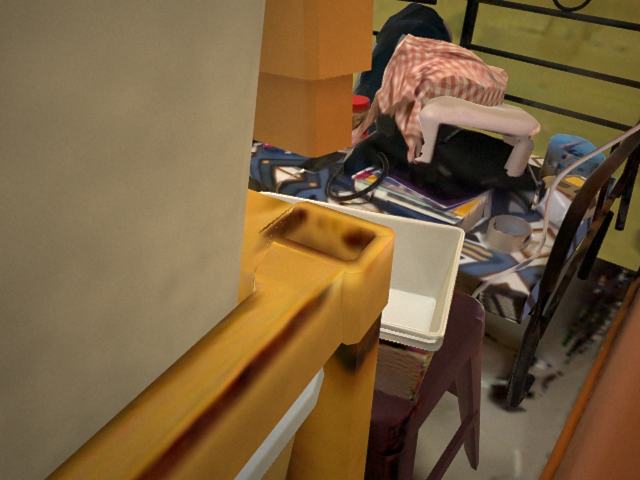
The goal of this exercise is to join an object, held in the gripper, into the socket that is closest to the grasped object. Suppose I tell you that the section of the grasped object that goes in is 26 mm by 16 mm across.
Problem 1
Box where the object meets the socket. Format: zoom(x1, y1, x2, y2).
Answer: zoom(140, 0, 530, 390)
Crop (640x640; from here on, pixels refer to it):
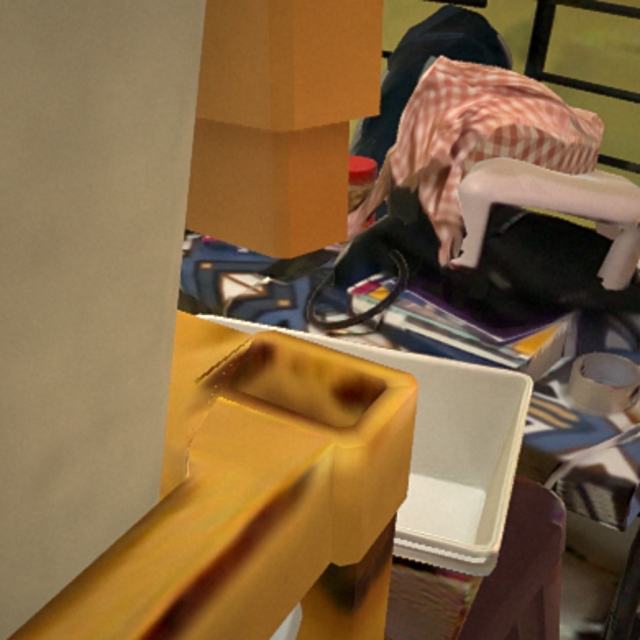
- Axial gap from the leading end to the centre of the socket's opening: 28 mm
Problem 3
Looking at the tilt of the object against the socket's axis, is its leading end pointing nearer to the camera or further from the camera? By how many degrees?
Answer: 7° nearer
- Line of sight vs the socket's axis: 55°
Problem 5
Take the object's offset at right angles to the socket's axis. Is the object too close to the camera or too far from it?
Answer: Too far
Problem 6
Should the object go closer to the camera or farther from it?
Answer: Closer
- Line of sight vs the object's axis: 73°
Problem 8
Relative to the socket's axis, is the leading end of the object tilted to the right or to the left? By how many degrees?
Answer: 0°
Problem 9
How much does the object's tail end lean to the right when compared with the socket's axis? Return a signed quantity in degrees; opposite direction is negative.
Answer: 0
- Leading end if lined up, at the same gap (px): [307, 241]
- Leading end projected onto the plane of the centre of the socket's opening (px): [268, 372]
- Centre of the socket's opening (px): [306, 383]
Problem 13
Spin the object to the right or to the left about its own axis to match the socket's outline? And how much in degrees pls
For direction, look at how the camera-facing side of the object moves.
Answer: 14° right
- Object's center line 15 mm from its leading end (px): [261, 140]
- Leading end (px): [264, 232]
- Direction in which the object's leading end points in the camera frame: [0.01, 0.88, 0.47]
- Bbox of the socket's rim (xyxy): [218, 342, 393, 432]
